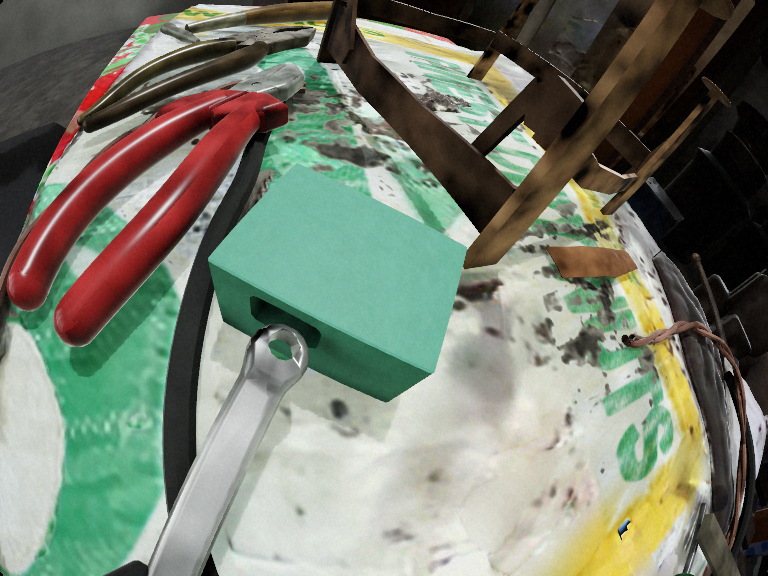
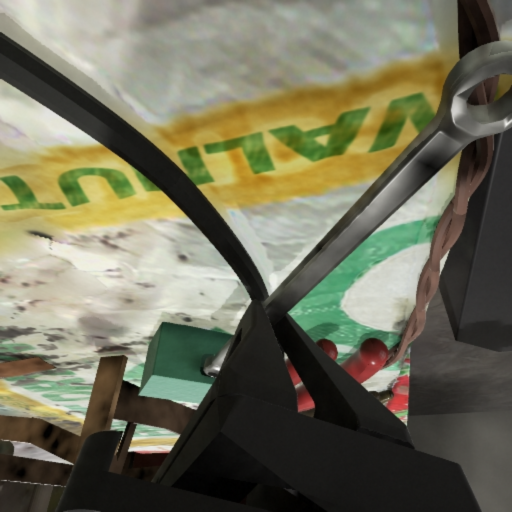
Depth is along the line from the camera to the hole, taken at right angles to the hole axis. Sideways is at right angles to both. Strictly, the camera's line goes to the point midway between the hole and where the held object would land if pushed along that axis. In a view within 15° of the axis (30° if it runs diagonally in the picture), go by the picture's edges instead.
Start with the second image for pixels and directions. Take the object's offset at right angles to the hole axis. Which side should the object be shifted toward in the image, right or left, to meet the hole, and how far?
Right, 3.1 mm
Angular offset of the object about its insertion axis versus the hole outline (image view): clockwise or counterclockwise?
clockwise
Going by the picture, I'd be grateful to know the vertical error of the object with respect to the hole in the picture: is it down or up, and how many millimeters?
Down, 3.9 mm
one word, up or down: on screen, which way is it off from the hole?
down
